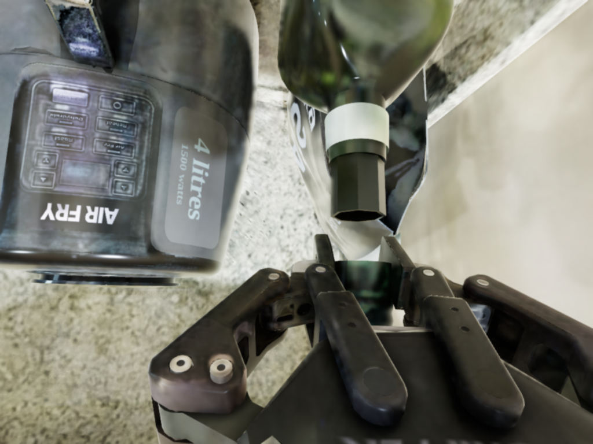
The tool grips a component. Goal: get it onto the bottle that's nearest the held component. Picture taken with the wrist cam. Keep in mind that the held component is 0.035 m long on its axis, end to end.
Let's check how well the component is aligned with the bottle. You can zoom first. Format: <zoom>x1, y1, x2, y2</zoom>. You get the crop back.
<zoom>270, 200, 430, 360</zoom>
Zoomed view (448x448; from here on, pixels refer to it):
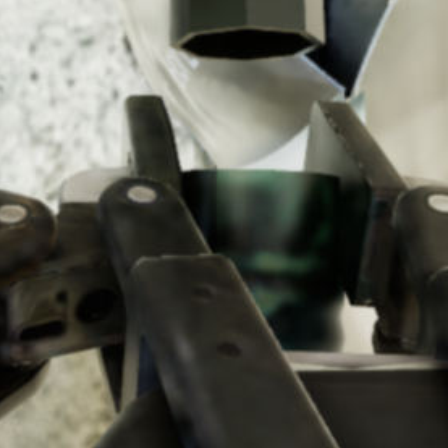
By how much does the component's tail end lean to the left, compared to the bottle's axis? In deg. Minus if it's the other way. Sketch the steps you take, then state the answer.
Leading end at (249, 177)
10 mm back along its center line: (249, 235)
If it were straight, that would be at (249, 235)
The difference has a component of 0.3 px to the left
At about 5.91 px/mm, that's 0.3 / 5.91 = 0.1 mm
Its tail end leans asin(0.1 / 10) = 1° that way, so its leading end points to the right
=> 1
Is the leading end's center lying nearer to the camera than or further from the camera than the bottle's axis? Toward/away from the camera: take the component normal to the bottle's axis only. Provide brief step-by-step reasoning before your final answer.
Leading end at (249, 177), bottle at (245, 45)
Gap along the axis ≈ 21.1 mm
Pushed straight on, it lands at (247, 59)
Its miss has a component of 14.1 px further from the camera
Scale that way ≈ 1.31 px/mm
Offset = 14.1 / 1.31 = 10.8 mm
=> further
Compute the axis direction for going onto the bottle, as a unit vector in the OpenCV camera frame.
[0.03, -0.98, 0.22]
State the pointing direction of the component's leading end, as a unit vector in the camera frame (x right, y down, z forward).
[0.03, -0.98, 0.21]
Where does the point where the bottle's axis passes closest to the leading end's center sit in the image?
(247, 171)
